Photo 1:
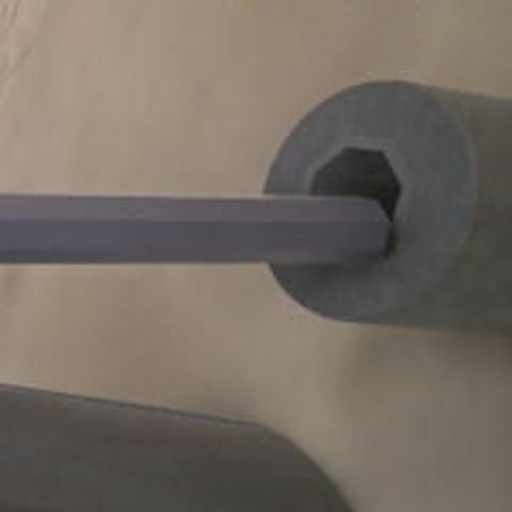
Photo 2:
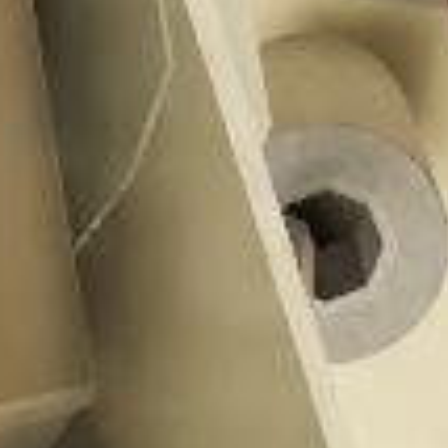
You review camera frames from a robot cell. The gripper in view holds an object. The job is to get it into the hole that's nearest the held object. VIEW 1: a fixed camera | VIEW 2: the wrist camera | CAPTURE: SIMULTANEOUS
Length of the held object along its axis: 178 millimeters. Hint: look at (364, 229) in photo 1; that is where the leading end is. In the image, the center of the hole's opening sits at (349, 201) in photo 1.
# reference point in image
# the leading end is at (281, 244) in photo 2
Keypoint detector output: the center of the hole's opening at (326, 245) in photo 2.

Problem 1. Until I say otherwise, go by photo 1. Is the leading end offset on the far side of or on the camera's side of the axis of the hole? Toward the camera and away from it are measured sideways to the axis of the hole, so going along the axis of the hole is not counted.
Camera's side

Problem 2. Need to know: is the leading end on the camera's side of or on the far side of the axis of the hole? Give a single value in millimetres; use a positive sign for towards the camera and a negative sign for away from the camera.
4

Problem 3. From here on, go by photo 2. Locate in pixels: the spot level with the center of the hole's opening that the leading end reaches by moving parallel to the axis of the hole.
(280, 240)

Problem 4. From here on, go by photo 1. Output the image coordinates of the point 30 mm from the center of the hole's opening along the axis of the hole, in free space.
(103, 168)

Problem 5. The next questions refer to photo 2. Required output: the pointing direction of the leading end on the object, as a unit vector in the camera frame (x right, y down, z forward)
[0.06, -0.03, 1.00]

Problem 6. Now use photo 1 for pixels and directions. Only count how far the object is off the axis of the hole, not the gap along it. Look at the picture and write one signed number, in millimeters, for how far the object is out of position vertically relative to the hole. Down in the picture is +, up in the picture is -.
+3 mm

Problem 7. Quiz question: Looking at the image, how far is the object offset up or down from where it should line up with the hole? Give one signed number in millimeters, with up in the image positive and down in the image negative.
-3 mm

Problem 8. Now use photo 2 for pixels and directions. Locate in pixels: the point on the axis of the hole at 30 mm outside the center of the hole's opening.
(347, 345)

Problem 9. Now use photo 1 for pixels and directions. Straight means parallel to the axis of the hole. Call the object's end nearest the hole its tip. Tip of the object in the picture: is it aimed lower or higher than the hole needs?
higher

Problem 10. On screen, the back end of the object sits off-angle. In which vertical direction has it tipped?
Down

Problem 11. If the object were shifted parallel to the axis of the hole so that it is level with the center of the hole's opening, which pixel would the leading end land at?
(375, 230)

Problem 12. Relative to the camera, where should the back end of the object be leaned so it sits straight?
Away from the camera

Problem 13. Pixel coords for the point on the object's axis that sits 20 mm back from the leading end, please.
(199, 228)

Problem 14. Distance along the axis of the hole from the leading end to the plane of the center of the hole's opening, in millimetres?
1 mm

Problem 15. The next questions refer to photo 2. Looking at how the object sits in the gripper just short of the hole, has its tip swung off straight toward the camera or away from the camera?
Its tip has swung 5° away from the camera.

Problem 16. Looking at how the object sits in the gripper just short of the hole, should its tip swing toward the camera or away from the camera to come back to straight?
Its tip should swing 5° toward the camera.
